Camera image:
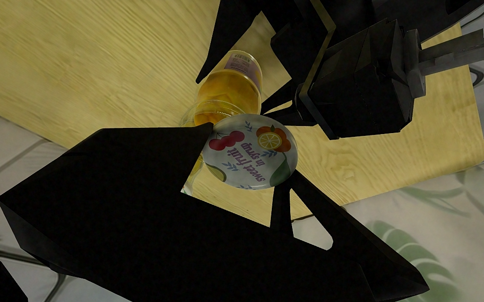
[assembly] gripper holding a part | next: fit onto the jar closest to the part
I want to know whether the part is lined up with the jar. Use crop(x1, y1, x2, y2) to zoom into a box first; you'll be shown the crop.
crop(130, 62, 370, 302)
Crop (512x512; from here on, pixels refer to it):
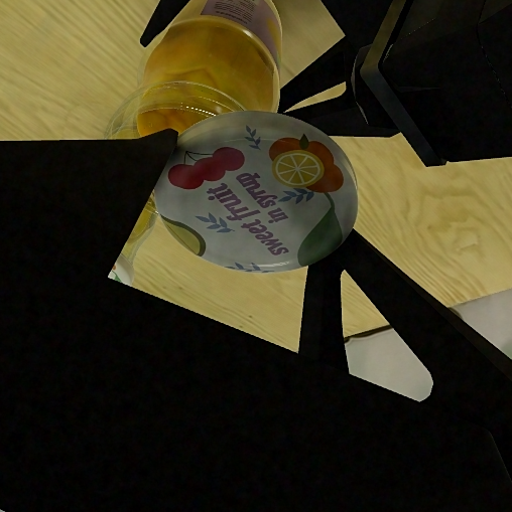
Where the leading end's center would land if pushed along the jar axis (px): (257, 173)
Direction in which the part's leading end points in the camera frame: [0.11, -0.67, 0.73]
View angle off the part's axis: 43°
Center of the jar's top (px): (182, 172)
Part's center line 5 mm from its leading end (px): (253, 207)
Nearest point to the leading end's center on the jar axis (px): (175, 194)
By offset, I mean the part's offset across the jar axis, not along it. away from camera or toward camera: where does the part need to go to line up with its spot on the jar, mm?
away from camera, 7 mm
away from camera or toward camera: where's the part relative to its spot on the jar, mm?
toward camera, 7 mm
